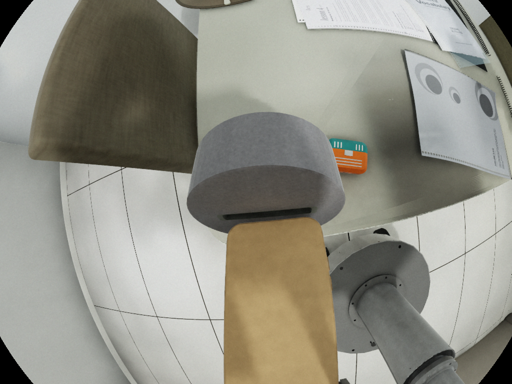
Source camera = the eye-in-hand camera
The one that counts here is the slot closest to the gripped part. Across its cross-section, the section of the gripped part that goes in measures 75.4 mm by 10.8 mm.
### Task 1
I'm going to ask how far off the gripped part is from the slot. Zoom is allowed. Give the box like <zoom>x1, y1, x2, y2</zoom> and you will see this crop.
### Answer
<zoom>150, 94, 440, 384</zoom>
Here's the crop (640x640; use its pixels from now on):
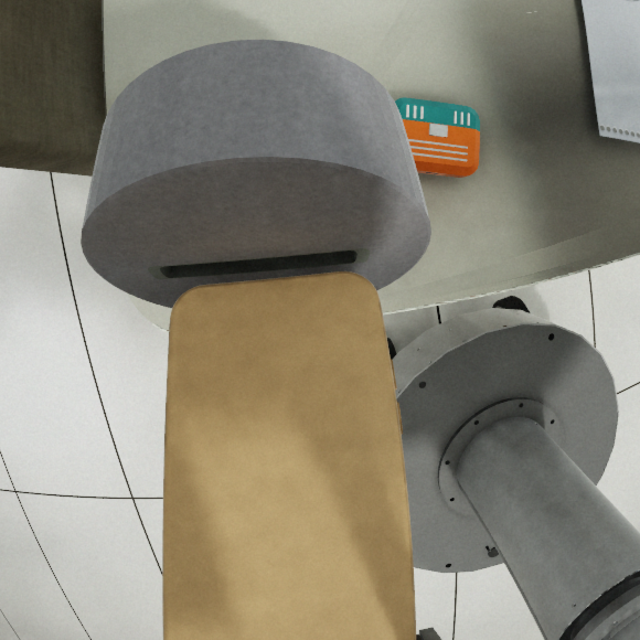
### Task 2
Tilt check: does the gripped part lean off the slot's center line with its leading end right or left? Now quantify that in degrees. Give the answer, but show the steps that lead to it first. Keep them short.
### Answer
Leading end at (272, 282)
50 mm back along its center line: (280, 417)
If it were straight, that would be at (277, 419)
The difference has a component of 2.9 px right
At about 3.05 px/mm, that's 2.9 / 3.05 = 1.0 mm
Its rear end leans asin(1.0 / 50) = 1° that way, so its leading end points left
So: Left, 1°
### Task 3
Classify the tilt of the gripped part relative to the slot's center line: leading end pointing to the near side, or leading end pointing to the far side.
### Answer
Far side
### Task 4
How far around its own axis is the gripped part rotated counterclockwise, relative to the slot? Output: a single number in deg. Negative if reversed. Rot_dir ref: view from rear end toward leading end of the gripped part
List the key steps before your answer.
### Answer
Across its leading end, its midline runs from (191, 289) to (354, 273)
Matched to the slot, that would run from (192, 290) to (354, 272)
So it's rolled about 2° clockwise
So: -2
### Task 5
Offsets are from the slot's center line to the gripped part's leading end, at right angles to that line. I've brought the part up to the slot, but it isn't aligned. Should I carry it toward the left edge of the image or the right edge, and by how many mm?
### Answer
The left edge, 5.6 mm
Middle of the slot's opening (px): (256, 265)
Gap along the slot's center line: 8.2 mm
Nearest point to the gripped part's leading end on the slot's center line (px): (257, 285)
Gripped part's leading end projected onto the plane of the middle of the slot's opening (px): (271, 262)
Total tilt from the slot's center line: 6°
